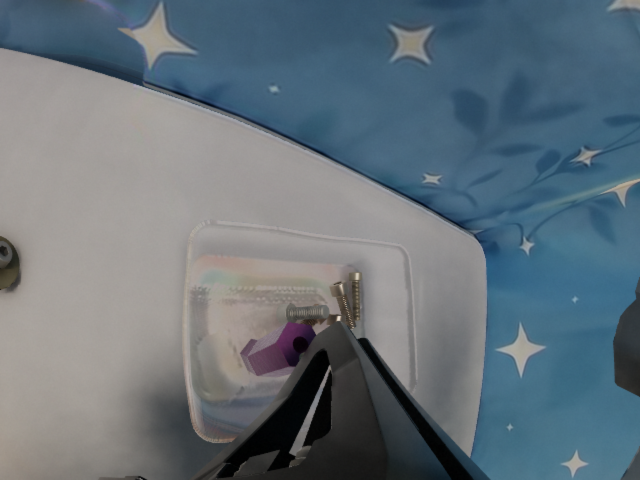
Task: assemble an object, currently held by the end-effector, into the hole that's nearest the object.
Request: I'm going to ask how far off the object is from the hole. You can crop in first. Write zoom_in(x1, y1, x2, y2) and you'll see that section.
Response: zoom_in(250, 300, 350, 400)
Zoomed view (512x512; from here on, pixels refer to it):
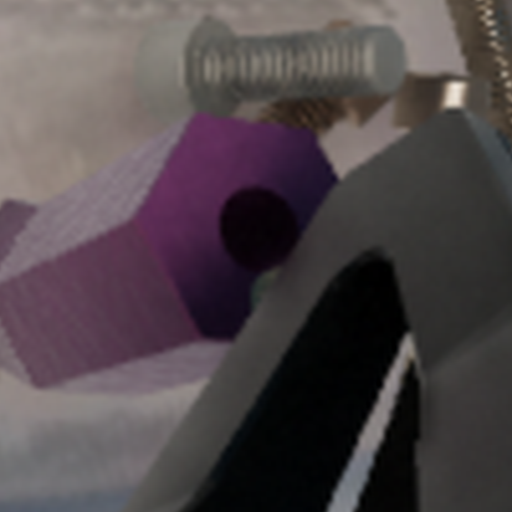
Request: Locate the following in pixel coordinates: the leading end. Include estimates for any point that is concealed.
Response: (273, 304)
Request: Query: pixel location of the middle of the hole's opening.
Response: (259, 229)
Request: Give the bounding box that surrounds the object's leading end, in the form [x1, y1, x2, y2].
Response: [245, 271, 300, 337]
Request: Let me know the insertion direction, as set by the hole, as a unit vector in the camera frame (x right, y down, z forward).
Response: [-0.53, 0.50, 0.69]
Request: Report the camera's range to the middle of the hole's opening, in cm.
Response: 13.6 cm
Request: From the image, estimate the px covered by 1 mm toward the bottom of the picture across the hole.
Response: 11.0
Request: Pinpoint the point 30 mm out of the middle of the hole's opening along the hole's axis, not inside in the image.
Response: (454, 142)
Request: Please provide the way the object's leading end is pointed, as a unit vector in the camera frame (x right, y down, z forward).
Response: [-0.65, 0.46, 0.61]
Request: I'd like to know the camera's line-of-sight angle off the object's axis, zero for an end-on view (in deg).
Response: 39 degrees
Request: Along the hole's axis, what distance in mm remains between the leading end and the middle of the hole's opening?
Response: 2.6 mm
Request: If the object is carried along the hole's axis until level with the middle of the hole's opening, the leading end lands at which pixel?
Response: (259, 309)
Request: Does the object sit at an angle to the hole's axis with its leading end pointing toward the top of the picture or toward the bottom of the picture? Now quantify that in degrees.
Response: Hard to tell from this view: somewhere between 11 degrees up and 24 degrees down. A closer look or another angle would help.
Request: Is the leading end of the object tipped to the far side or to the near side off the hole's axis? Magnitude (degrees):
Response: Can't tell exactly from this view: somewhere between 14 degrees to the near side and 21 degrees to the far side. I'd look again from closer, or from another side.
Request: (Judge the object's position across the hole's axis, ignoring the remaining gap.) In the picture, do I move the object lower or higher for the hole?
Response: Move it higher in the picture.
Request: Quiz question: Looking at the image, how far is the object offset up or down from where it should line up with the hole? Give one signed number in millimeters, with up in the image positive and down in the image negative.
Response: -6.7 mm
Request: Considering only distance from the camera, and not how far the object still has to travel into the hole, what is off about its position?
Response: It is too close to the camera
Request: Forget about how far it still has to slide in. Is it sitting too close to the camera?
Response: Yes
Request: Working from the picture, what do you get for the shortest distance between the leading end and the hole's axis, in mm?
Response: 7.4 mm
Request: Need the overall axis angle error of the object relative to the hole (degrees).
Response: 8 degrees
